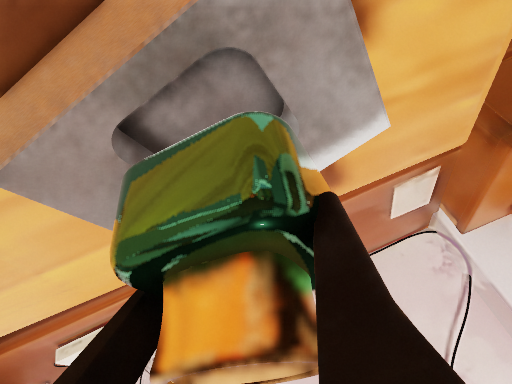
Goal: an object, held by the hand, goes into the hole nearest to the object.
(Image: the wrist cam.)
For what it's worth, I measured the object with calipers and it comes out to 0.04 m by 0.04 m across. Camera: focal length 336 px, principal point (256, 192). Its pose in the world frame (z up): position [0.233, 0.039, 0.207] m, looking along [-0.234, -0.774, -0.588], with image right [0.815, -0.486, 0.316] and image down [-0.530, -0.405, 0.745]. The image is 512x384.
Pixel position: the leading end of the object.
(232, 184)
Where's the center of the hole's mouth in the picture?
(214, 139)
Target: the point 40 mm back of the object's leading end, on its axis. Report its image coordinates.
(246, 372)
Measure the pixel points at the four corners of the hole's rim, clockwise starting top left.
(93, 142), (235, 29), (308, 136), (201, 207)
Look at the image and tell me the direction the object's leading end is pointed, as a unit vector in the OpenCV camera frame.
[-0.10, -0.81, 0.57]
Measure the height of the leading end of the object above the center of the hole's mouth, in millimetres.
16.8 mm
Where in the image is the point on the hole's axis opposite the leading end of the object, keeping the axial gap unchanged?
(231, 185)
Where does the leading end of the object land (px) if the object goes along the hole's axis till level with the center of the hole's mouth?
(215, 138)
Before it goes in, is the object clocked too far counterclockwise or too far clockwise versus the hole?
clockwise
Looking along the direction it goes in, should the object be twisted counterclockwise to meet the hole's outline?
Yes.
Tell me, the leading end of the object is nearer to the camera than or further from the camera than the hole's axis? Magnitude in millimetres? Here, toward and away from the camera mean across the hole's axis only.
0.0 mm
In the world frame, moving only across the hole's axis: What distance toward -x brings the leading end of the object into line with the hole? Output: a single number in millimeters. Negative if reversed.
0.3
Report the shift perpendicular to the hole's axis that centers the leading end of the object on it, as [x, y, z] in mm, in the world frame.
[-0.3, 0.1, 0.0]
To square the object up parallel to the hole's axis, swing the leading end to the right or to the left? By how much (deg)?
Left, 13°
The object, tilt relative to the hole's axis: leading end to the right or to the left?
Right
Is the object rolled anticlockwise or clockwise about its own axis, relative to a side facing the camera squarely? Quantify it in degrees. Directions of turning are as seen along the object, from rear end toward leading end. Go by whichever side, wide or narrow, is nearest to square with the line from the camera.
Anticlockwise, 29°
